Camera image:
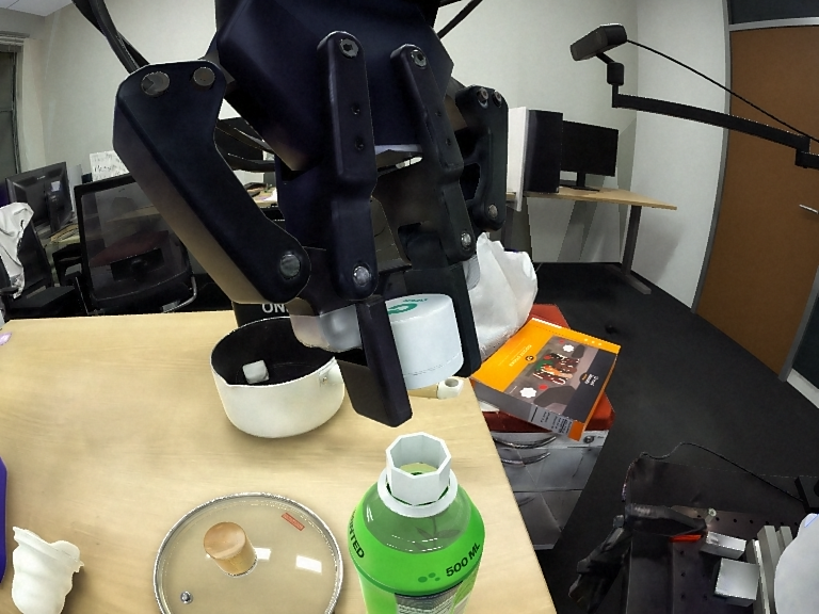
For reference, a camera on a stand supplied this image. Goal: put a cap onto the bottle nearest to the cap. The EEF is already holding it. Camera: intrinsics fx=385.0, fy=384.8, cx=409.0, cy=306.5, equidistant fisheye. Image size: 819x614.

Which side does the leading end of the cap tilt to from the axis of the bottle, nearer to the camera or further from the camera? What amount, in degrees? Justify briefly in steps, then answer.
If it were straight, the cap would be seen about 56° from end-on
It's seen about 67° from end-on
Its rear end leans 67 - 56 = 11° further from the camera, so its leading end points nearer to the camera
Final answer: Nearer, 11°
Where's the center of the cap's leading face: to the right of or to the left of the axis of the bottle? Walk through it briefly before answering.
Leading end at (417, 368), bottle at (418, 453)
Gap along the axis ≈ 39.1 mm
Pushed straight on, it lands at (415, 453)
Its miss has a component of 2.4 px to the left
Scale that way ≈ 2.67 px/mm
Offset = 2.4 / 2.67 = 0.9 mm
Final answer: Left
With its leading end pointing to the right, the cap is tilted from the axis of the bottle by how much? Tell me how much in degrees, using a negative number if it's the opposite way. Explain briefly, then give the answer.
Leading end at (417, 368)
20 mm back along its center line: (403, 308)
If it were straight, that would be at (418, 311)
The difference has a component of 14.6 px to the left
At about 3.38 px/mm, that's 14.6 / 3.38 = 4.3 mm
Its rear end leans asin(4.3 / 20) = 12° that way, so its leading end points to the right
Final answer: 12
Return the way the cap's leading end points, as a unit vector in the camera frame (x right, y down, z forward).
[0.21, 0.95, 0.23]
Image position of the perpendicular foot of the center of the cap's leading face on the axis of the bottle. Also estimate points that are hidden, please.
(420, 368)
